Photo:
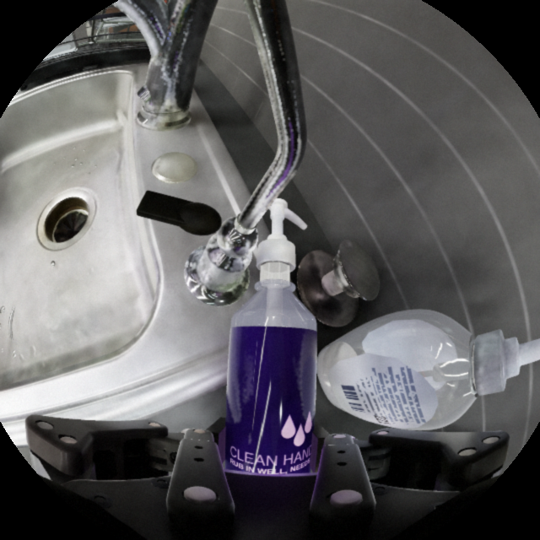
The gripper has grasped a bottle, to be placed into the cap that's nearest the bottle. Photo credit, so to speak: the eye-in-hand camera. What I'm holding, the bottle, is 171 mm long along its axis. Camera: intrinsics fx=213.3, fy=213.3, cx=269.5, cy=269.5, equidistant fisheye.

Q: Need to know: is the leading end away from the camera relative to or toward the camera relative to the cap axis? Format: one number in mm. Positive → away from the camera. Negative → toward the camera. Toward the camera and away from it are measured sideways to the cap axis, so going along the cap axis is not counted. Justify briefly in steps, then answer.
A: Leading end at x=275, y=268, cap at x=275, y=267
Gap along the axis ≈ 1.2 mm
Pushed straight in, it lands at x=275, y=266
Its miss has a component of 1.4 px toward the camera
Scale that way ≈ 0.63 px/mm
Offset = 1.4 / 0.63 = 2.2 mm
=> -2.2
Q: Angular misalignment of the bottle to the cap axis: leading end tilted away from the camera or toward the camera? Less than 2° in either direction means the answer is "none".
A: none
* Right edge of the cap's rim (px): x=292, y=268
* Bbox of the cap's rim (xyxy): [259, 260, 292, 273]
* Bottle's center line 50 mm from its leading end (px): x=272, y=352
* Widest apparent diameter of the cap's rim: 32 px
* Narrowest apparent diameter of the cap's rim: 12 px
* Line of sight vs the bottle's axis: 67°
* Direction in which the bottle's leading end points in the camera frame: [0.04, -0.92, 0.39]
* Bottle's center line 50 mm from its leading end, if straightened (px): x=271, y=352
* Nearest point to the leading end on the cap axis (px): x=275, y=269
